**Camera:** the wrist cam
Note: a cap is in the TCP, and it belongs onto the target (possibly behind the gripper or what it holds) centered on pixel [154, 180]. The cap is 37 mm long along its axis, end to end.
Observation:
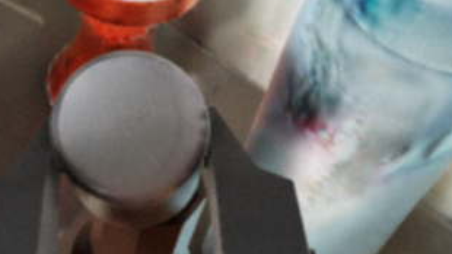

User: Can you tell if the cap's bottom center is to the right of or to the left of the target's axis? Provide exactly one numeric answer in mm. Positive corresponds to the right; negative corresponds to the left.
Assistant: -5.4
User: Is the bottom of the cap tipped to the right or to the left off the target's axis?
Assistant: right
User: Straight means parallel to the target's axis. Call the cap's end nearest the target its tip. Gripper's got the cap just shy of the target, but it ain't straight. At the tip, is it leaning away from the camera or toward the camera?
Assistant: Away
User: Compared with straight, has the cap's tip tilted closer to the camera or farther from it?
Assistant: Farther from the camera.
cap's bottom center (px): [134, 162]
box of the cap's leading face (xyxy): [69, 99, 200, 228]
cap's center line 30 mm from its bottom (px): [127, 131]
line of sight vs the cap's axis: 12°
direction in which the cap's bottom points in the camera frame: [0.10, 0.31, 0.95]
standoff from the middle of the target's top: 5.8 mm
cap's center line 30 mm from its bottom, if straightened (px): [153, 81]
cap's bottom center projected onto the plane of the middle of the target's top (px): [131, 176]
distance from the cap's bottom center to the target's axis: 5.5 mm
